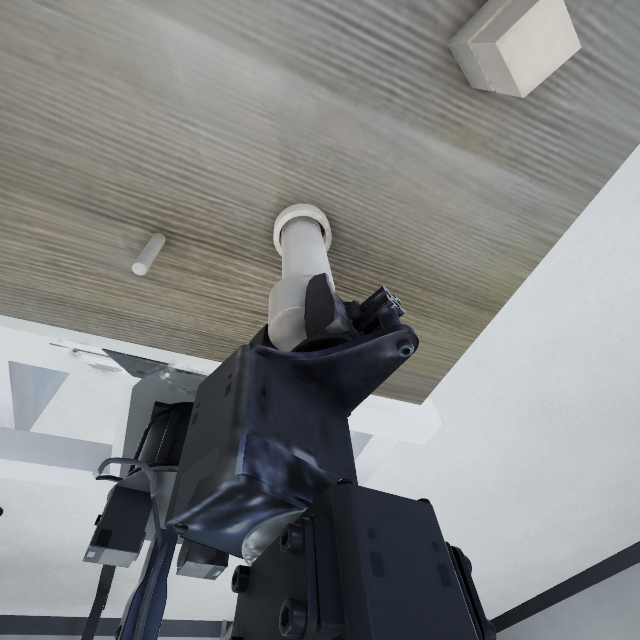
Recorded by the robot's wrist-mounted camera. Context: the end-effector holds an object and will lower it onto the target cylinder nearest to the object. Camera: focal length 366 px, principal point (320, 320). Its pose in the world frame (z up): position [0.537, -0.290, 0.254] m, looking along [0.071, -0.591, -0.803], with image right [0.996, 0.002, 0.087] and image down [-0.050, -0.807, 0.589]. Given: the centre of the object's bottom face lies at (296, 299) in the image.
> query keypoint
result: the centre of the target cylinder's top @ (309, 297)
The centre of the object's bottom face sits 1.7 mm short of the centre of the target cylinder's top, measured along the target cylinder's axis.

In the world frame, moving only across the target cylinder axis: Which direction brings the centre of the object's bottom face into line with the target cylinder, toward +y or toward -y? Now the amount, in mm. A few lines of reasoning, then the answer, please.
Move to the right ≈ 6.8 mm, along [1.00, 0.05, 0.00]
Move away from the viewer ≈ 0.8 mm, along [0.05, -1.00, 0.00]
y: 6.8 × 0.05 + 0.8 × -1.0 = -0.5 mm
Answer: 0.5 mm -y
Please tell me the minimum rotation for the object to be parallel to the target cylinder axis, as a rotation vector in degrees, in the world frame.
[0, -1, 0]
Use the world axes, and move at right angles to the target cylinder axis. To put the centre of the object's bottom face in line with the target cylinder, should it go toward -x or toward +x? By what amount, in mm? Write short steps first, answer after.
Move to the right ≈ 6.8 mm, along [1.00, 0.05, 0.00]
Move away from the viewer ≈ 0.8 mm, along [0.05, -1.00, 0.00]
x: 6.8 × 1.0 + 0.8 × 0.05 = 6.8 mm
Answer: 6.8 mm +x
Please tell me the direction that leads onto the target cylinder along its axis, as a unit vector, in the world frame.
[0.00, 0.00, -1.00]
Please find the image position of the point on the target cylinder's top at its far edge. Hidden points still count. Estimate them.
(311, 319)
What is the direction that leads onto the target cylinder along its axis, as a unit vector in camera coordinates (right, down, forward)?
[-0.09, -0.59, 0.80]
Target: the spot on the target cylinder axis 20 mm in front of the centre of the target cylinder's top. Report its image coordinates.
(312, 319)
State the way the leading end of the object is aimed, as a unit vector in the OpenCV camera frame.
[-0.10, -0.58, 0.81]
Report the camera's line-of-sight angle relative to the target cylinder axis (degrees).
33
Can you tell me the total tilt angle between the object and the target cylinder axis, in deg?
1
